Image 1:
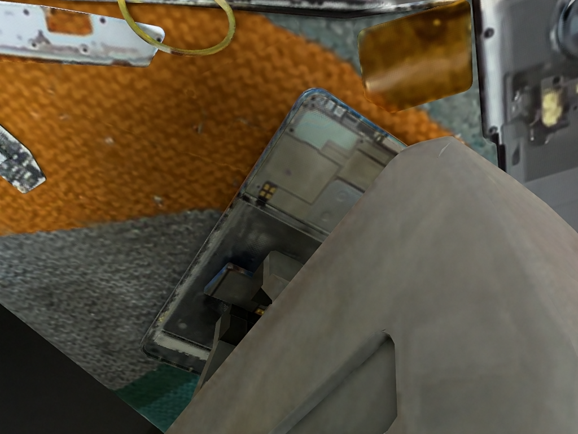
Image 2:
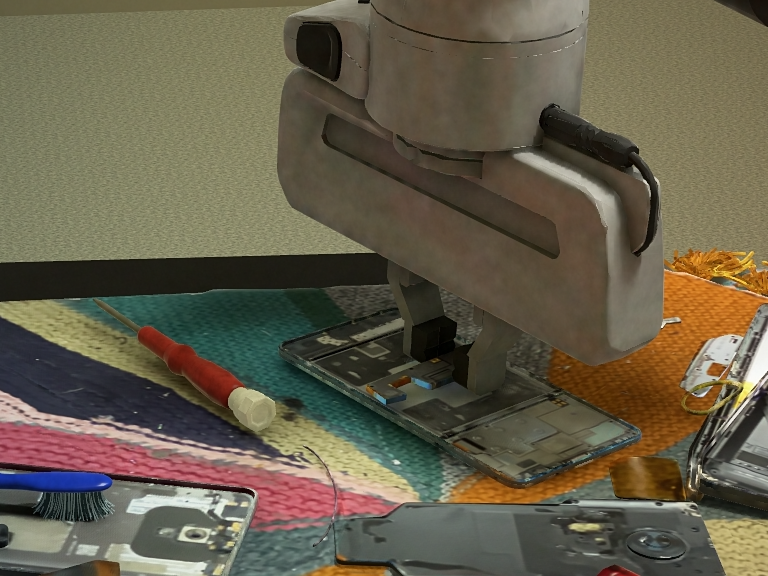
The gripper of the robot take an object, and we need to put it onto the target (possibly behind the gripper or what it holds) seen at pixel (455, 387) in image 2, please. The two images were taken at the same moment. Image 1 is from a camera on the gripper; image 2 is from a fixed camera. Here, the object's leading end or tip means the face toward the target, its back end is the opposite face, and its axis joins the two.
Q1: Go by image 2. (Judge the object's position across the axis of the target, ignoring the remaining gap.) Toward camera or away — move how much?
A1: 3 mm toward the camera.
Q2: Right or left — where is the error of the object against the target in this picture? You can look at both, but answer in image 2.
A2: Left
